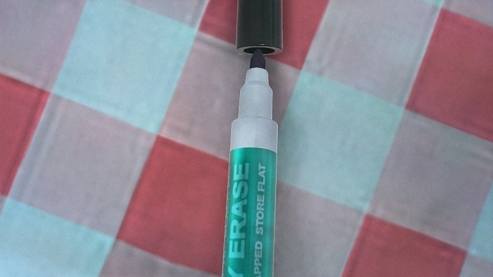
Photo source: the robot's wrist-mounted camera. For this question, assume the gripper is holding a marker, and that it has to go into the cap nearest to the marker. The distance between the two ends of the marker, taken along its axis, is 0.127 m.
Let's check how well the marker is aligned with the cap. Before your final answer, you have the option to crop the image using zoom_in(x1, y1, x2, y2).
zoom_in(200, 20, 310, 130)
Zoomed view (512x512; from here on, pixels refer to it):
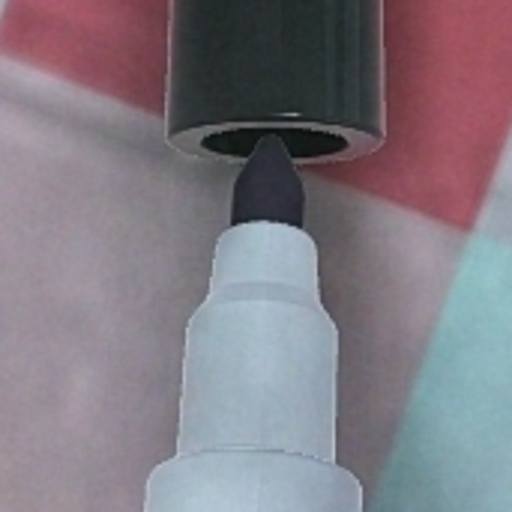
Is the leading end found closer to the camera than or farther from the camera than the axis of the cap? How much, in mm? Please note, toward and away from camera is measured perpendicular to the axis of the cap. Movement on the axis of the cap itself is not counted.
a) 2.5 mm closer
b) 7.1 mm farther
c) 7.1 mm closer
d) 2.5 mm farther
c
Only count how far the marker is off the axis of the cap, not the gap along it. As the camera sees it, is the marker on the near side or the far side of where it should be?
the near side
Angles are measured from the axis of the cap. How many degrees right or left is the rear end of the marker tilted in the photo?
2° left.
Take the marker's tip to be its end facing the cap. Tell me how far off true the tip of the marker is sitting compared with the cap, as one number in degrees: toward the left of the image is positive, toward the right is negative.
-2°
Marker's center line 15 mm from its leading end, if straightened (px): (267, 345)
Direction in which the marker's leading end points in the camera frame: [0.05, -0.95, 0.30]
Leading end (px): (271, 138)
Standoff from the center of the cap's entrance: 1.1 mm
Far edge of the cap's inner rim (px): (274, 158)
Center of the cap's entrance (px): (274, 143)
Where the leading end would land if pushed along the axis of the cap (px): (271, 122)
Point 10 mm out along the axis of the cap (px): (272, 275)
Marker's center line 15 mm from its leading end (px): (262, 330)
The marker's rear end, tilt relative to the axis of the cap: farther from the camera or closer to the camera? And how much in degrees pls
16° closer
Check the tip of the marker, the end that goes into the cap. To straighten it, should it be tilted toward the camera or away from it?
Toward the camera
